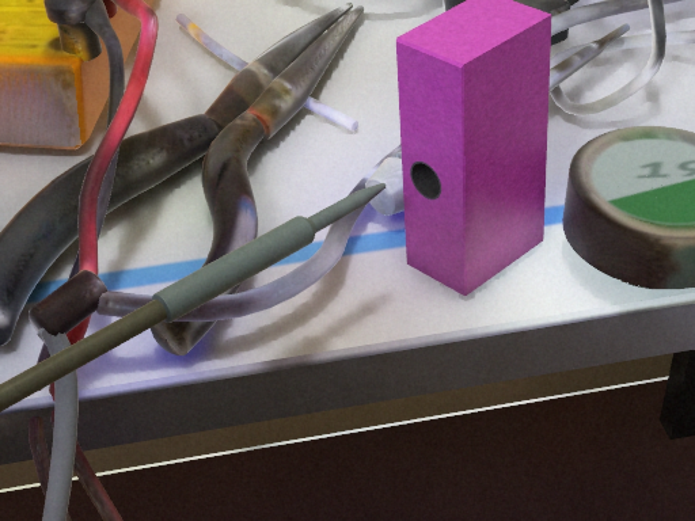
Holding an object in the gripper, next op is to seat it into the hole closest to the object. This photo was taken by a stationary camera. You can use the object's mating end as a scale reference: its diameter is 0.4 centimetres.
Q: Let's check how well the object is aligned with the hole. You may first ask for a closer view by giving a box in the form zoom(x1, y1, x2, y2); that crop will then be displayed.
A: zoom(290, 60, 510, 280)
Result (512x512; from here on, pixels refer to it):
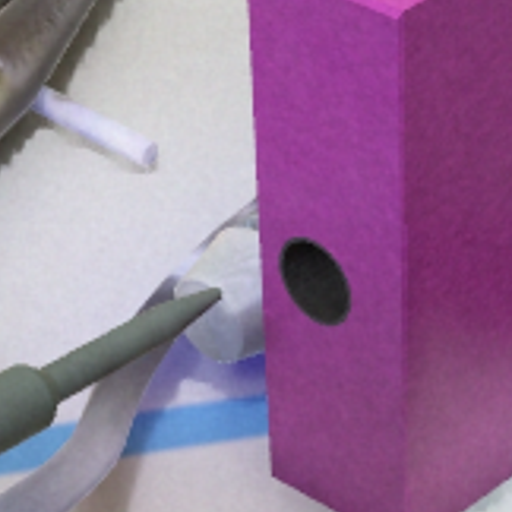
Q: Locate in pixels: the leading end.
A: x=219, y=291
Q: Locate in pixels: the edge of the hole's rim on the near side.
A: x=337, y=267
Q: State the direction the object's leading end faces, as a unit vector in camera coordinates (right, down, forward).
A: [0.73, -0.43, 0.53]
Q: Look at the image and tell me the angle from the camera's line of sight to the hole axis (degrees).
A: 54°
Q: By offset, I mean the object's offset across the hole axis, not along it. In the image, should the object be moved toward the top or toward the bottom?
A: Bottom
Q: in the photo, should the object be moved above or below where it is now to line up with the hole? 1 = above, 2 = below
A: 2
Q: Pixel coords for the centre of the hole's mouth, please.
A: x=314, y=281
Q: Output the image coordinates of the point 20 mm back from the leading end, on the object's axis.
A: x=82, y=368
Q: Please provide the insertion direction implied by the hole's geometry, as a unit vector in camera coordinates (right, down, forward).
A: [0.72, -0.46, 0.52]
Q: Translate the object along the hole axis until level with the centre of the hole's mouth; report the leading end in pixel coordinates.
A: x=297, y=244
